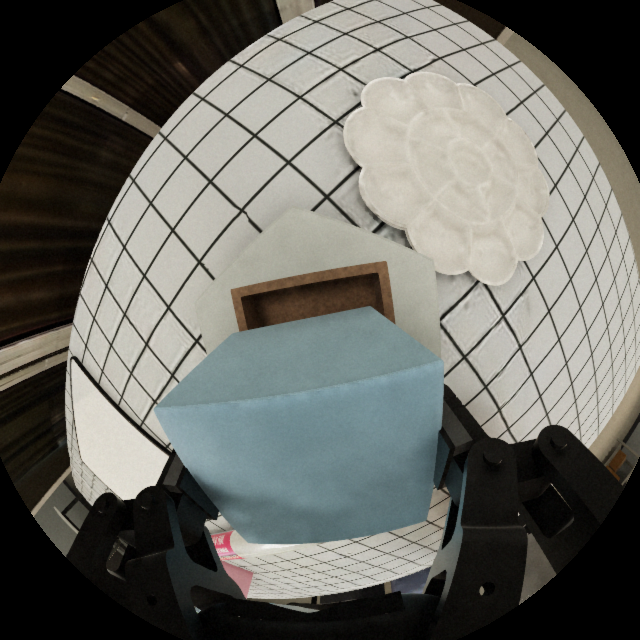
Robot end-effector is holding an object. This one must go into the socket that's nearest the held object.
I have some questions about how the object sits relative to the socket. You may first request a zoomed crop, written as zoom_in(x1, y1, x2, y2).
zoom_in(190, 210, 570, 590)
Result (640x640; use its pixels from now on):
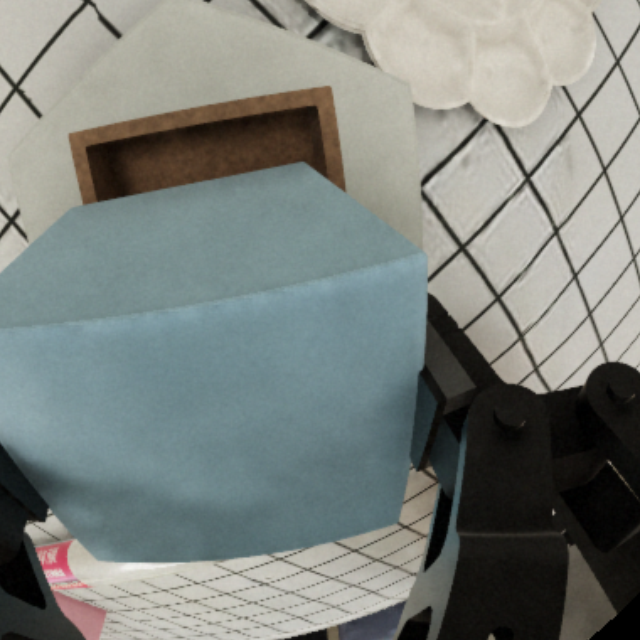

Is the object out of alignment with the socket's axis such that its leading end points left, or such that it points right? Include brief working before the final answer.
Leading end at [208, 291]
50 mm back along its center line: [211, 400]
If it were straight, that would be at [187, 397]
The difference has a component of 24.8 px right
At about 4.81 px/mm, that's 24.8 / 4.81 = 5.2 mm
Its rear end leans asin(5.2 / 50) = 6° that way, so its leading end points left
=> Left

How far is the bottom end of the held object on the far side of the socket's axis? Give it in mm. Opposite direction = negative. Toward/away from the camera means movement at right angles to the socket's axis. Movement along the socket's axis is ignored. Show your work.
Leading end at [208, 291], socket at [217, 239]
Gap along the axis ≈ 6.8 mm
Pushed straight in, it lands at [210, 282]
Its miss has a component of 43.3 px to the far side
Scale that way ≈ 2.81 px/mm
Offset = 43.3 / 2.81 = 15.4 mm
=> 15.4

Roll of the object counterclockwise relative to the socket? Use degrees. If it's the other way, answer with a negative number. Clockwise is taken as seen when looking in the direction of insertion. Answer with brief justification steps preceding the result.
Across its leading end, its midline runs from [102, 308] to [319, 268]
Matched to the socket, that would run from [102, 306] to [319, 270]
So it's rolled about 1° counterclockwise
=> 1

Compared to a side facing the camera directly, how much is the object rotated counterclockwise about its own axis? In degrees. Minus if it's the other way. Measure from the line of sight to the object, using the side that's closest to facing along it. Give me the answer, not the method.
10

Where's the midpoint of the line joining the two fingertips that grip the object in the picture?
[202, 342]

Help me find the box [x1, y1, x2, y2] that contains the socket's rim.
[84, 104, 341, 344]

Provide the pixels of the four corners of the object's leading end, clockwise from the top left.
[70, 206], [305, 160], [327, 355], [133, 388]

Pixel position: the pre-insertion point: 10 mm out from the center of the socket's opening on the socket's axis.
[215, 250]

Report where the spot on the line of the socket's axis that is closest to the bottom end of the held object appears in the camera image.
[216, 247]
